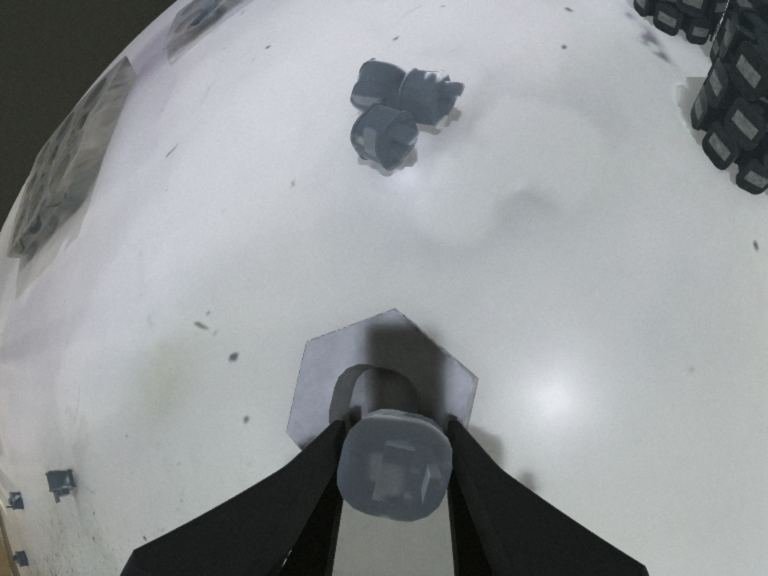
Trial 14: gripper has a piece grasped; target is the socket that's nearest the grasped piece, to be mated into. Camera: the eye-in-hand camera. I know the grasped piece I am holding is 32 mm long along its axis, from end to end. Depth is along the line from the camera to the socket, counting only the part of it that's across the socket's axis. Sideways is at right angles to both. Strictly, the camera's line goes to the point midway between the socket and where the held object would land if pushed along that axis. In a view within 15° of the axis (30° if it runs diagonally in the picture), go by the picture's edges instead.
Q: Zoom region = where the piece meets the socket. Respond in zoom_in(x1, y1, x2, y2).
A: zoom_in(300, 316, 560, 576)
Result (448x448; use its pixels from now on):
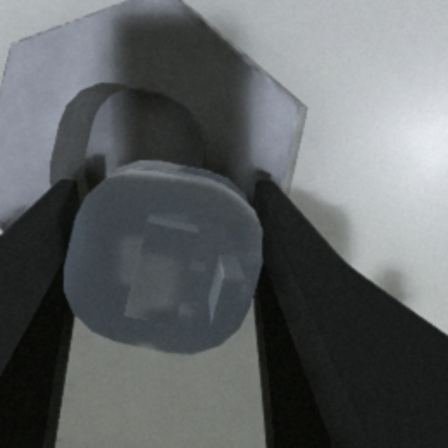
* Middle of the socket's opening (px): (123, 162)
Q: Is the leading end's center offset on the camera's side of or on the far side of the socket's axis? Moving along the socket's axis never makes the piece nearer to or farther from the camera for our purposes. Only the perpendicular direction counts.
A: Camera's side
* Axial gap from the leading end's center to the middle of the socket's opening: 8.3 mm
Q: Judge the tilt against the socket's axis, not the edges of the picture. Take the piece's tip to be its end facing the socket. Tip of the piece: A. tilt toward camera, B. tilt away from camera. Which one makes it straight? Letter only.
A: A
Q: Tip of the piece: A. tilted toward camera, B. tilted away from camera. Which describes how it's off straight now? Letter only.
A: B
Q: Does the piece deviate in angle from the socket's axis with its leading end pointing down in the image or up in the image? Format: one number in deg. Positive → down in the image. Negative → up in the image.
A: -6.4
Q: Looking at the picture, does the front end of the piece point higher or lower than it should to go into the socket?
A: higher
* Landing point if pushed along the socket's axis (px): (178, 233)
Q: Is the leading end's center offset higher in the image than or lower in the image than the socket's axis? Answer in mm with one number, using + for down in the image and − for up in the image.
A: +18.4
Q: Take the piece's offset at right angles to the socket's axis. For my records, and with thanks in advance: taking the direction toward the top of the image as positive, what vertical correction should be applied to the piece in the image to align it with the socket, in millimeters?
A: +18.4 mm
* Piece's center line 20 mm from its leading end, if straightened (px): (134, 263)
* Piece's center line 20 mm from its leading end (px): (162, 267)
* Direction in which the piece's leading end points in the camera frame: [0.07, 0.25, 0.96]
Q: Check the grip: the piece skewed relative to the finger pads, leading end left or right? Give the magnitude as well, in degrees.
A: Right, 0.6 degrees
